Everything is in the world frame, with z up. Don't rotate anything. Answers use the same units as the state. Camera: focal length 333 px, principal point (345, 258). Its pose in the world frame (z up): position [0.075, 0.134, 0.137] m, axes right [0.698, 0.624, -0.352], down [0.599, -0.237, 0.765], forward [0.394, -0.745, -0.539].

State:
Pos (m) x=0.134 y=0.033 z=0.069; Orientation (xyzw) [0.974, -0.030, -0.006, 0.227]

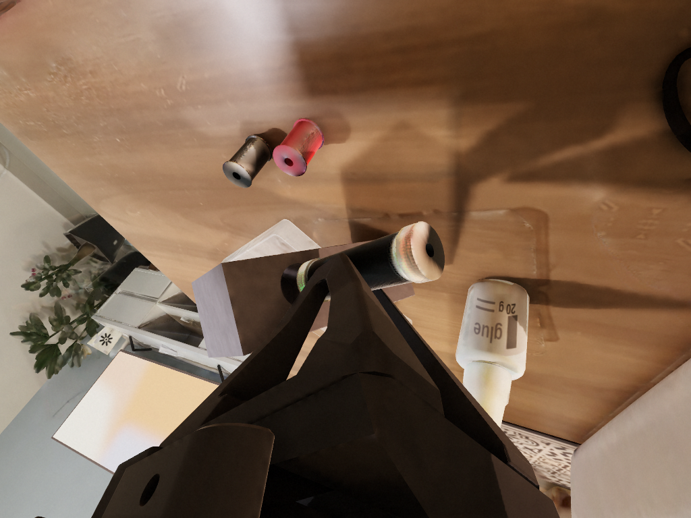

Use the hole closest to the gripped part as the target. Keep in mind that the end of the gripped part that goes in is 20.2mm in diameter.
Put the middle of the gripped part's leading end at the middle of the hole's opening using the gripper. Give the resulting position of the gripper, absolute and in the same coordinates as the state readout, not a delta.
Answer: x=0.131 y=0.027 z=0.071
